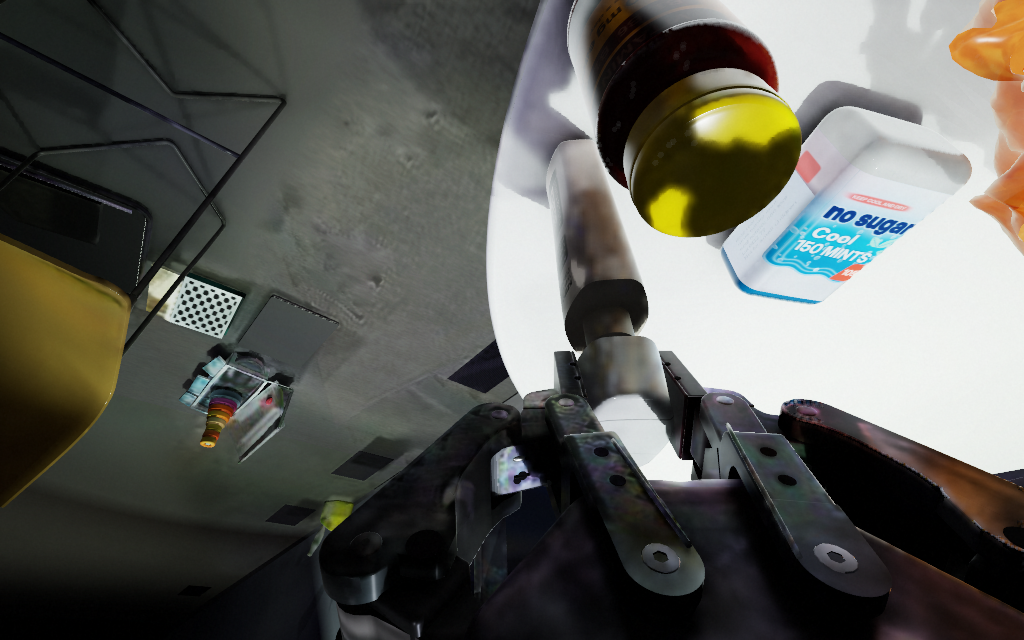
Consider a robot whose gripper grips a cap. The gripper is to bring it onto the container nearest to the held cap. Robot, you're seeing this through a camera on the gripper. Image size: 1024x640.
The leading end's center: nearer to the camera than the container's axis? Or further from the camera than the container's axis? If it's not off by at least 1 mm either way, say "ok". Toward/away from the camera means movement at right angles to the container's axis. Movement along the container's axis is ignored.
further
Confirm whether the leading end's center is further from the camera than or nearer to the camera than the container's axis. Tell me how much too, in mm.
further, 2.0 mm
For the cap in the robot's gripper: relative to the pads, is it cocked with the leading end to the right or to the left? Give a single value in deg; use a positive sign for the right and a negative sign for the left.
0
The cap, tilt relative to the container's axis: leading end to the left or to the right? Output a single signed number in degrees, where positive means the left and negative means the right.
-1
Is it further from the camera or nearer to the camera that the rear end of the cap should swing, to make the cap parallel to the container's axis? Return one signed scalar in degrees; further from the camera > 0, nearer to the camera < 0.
+5
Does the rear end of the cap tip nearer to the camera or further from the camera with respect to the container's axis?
nearer
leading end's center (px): (615, 379)
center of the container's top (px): (612, 347)
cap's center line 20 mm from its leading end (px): (624, 429)
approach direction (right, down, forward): [-0.04, -0.77, 0.64]
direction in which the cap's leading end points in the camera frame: [0.00, -0.71, 0.70]
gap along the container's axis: 12.0 mm
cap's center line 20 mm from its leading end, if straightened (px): (626, 431)
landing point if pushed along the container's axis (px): (609, 351)
